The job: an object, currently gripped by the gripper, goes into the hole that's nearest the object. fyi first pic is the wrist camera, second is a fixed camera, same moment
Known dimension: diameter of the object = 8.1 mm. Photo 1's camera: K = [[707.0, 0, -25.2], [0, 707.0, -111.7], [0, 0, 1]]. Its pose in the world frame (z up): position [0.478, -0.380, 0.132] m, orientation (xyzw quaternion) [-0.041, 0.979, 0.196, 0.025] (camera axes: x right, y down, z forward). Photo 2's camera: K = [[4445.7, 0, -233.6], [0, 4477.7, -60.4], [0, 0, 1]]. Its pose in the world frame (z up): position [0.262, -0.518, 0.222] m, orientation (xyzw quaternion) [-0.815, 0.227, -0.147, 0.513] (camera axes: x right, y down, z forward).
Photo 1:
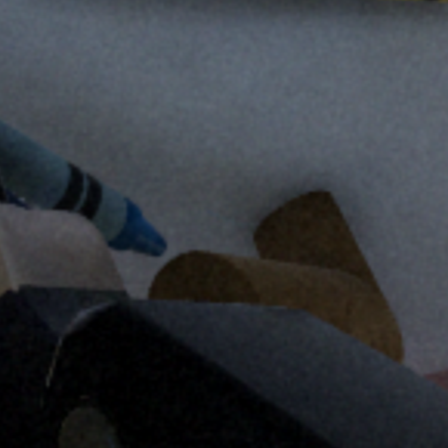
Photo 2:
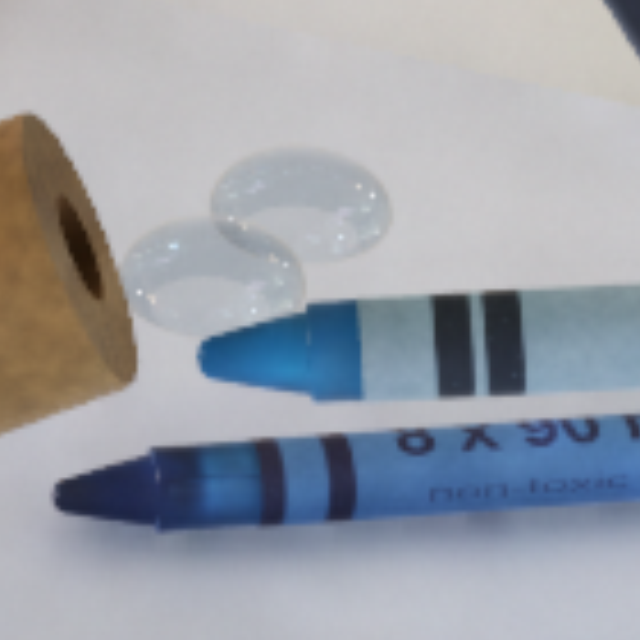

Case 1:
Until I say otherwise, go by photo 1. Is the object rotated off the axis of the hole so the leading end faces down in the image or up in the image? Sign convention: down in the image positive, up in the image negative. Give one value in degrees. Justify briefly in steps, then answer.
Leading end at [162, 248]
30 mm back along its center line: [26, 167]
If it were straight, that would be at [40, 232]
The difference has a component of 65.9 px up in the image
At about 7.45 px/mm, that's 65.9 / 7.45 = 8.8 mm
Its back end leans asin(8.8 / 30) = 17° that way, so its leading end points down in the image
Answer: 17
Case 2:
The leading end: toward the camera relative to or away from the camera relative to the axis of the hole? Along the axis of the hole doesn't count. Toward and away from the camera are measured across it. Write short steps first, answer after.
Photo 1: leading end at [162, 248], hole at [204, 330]
Photo 2: leading end at [196, 359], hole at [80, 247]
Let g be the gap along the axis, d the offset away from photo 1's camera, and s the offset downward in photo 1
s ≈ -11.0 mm
In photo 1 it looks 5.0 mm out along the axis: 0.51 g + 0.86 d + 0.07 s = 5.0
In photo 2 it looks 5.4 mm out along the axis: 0.98 g + 0.2 d + 0.01 s = 5.4
Solving: g = 4.8 mm, d = 3.8 mm
Answer: Away
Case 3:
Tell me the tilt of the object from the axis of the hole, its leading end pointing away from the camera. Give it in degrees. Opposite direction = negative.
-9
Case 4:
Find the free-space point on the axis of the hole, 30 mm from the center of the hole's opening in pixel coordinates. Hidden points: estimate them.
[83, 327]
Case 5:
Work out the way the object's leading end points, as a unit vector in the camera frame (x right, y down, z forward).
[0.77, 0.57, 0.30]
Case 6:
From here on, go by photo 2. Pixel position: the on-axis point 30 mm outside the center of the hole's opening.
[444, 108]
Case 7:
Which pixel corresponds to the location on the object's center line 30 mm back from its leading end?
[590, 338]
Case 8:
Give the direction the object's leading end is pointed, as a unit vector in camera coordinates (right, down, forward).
[-0.99, 0.06, 0.12]
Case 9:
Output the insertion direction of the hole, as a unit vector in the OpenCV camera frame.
[-0.90, 0.36, 0.24]
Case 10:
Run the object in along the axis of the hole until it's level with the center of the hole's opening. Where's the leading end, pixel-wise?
[139, 380]
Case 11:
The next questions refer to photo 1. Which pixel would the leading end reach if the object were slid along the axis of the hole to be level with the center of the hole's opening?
[178, 251]
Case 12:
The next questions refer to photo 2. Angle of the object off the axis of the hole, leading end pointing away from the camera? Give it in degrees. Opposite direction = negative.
-9
